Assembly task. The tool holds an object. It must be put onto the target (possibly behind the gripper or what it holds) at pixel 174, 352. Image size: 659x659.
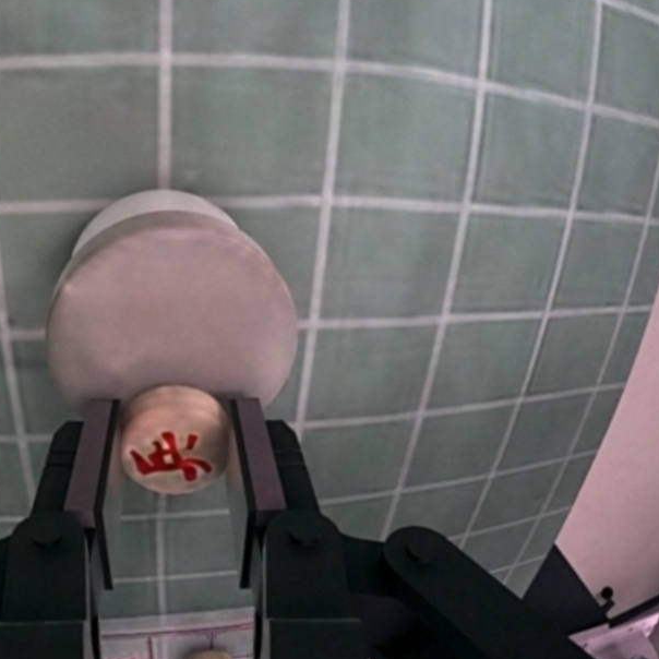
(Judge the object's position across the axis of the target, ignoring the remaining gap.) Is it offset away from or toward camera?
Away

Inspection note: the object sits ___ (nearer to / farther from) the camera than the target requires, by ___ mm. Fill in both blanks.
Farther from, 18.8 mm

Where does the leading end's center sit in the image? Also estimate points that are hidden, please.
(174, 427)

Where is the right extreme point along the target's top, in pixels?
(298, 332)

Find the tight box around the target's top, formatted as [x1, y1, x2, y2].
[47, 229, 298, 450]

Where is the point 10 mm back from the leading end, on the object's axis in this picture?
(175, 455)

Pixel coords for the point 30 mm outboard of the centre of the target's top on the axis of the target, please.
(189, 439)

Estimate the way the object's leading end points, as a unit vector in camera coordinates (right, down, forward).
[-0.03, -0.42, 0.91]

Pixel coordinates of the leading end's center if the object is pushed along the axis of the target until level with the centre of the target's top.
(174, 423)
